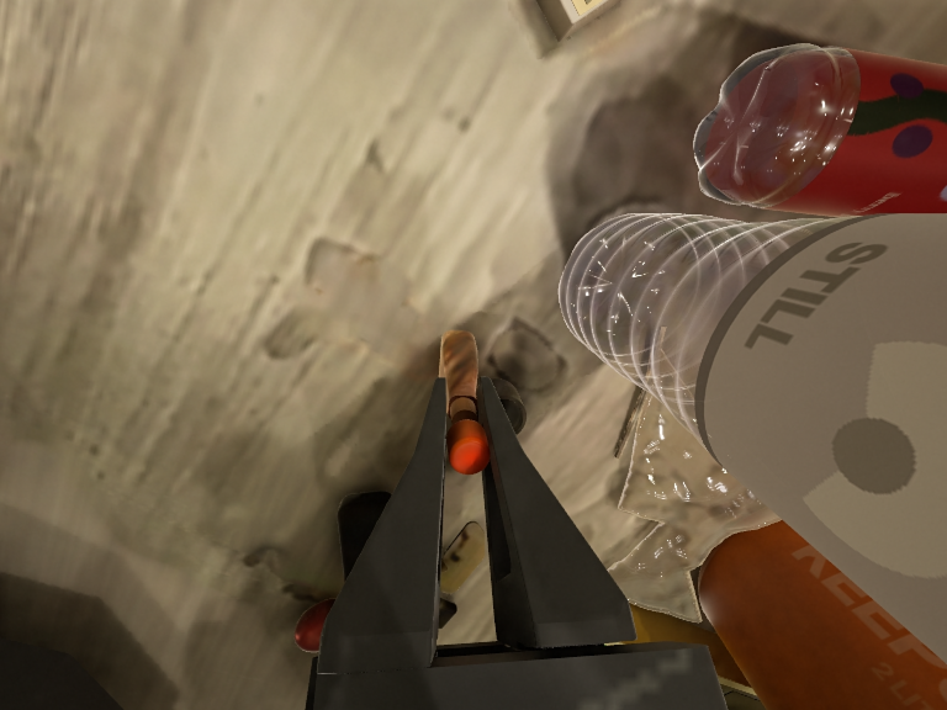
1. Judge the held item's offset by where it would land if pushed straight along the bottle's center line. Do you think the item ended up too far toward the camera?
Yes

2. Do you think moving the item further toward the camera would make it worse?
Yes

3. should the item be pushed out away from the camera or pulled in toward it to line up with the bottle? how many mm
pushed out away from the camera, 1.8 mm

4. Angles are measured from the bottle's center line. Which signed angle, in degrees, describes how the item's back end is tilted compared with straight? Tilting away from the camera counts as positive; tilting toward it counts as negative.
-6°

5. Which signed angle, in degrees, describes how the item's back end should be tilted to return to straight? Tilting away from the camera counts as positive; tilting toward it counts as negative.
+6°

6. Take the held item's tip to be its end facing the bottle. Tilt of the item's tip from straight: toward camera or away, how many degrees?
Away, 6°
